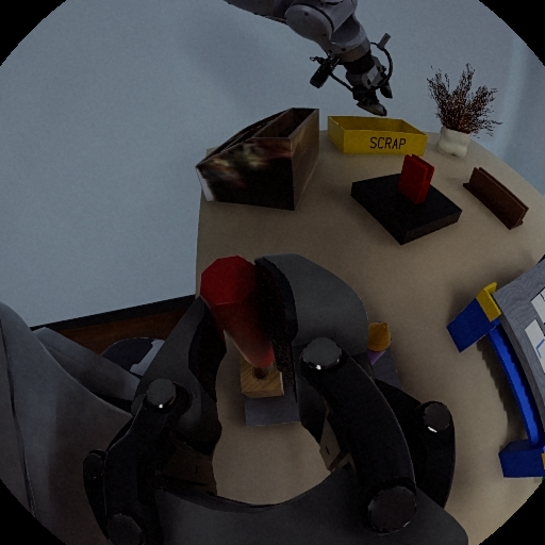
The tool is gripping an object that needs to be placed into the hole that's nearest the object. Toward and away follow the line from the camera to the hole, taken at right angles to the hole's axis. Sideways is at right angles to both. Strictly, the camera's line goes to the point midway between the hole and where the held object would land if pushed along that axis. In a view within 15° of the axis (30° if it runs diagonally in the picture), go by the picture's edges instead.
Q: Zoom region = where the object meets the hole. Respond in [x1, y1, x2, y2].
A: [210, 320, 320, 430]
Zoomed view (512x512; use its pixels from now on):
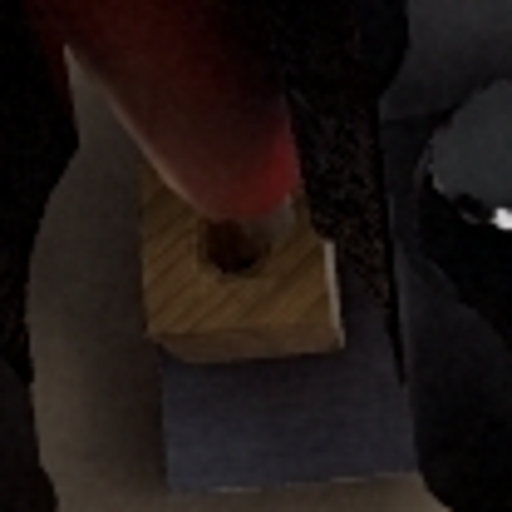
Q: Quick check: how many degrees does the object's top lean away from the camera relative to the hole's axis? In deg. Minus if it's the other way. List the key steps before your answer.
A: If it were straight, the object would be seen about 17° from end-on
It's seen about 14° from end-on
Its top leans 17 - 14 = 3° towards the camera, so its bottom points away from the camera
=> -3
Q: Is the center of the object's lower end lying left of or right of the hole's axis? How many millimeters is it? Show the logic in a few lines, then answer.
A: Bottom at (268, 218), hole at (231, 239)
Gap along the axis ≈ 1.9 mm
Pushed straight in, it lands at (269, 221)
Its miss has a component of 42.6 px right
Scale that way ≈ 6.09 px/mm
Offset = 42.6 / 6.09 = 7.0 mm
=> 7.0 mm right
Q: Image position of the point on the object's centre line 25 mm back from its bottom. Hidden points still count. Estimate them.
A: (250, 181)
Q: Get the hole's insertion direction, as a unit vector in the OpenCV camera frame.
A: [0.10, 0.61, 0.78]
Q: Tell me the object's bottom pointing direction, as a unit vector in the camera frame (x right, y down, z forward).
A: [0.08, 0.58, 0.81]
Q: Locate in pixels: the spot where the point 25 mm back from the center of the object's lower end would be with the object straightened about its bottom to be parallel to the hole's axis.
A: (247, 173)
